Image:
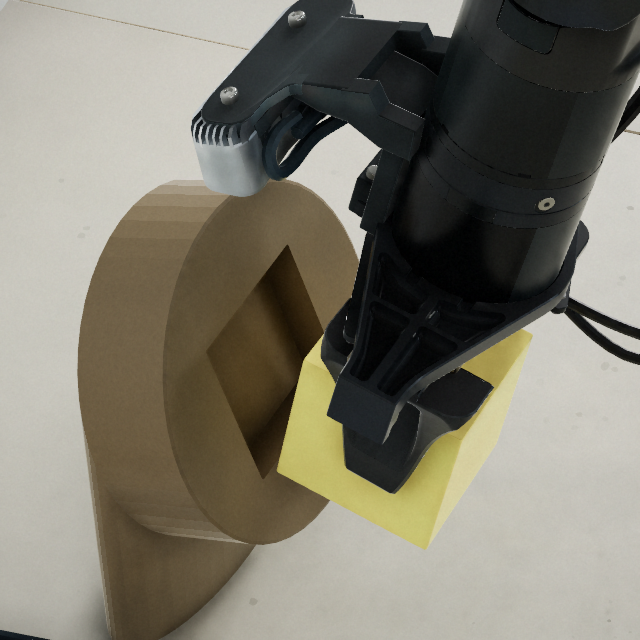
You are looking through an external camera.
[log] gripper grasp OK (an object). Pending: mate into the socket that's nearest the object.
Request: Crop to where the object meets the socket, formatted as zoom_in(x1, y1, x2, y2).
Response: zoom_in(90, 210, 480, 600)
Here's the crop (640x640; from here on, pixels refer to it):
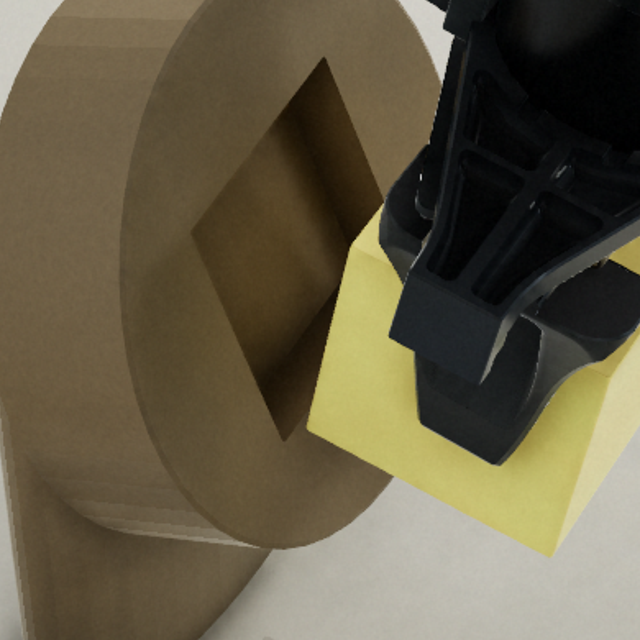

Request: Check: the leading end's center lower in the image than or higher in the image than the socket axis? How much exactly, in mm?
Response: 0 mm

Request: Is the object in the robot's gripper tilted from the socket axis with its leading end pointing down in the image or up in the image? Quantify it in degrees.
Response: up, 23°

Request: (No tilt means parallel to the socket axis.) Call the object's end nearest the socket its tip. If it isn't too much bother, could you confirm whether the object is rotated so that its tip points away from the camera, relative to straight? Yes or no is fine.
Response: No

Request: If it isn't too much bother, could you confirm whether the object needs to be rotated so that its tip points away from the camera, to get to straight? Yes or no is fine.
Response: Yes

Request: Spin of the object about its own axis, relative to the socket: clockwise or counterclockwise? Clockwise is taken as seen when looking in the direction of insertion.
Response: clockwise

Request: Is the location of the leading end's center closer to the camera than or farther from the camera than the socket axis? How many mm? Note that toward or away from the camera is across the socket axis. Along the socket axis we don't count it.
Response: 0 mm

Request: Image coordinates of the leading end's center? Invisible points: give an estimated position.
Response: [391, 254]

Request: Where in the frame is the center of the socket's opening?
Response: [304, 249]

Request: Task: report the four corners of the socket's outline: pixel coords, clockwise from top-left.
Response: [324, 55], [410, 265], [283, 444], [189, 231]

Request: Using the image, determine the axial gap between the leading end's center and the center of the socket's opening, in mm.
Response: 23 mm

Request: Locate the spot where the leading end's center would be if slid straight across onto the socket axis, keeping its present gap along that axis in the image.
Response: [390, 254]

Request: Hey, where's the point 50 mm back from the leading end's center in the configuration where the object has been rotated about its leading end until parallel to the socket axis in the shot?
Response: [591, 266]

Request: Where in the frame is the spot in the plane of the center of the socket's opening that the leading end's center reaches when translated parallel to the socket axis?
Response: [304, 249]
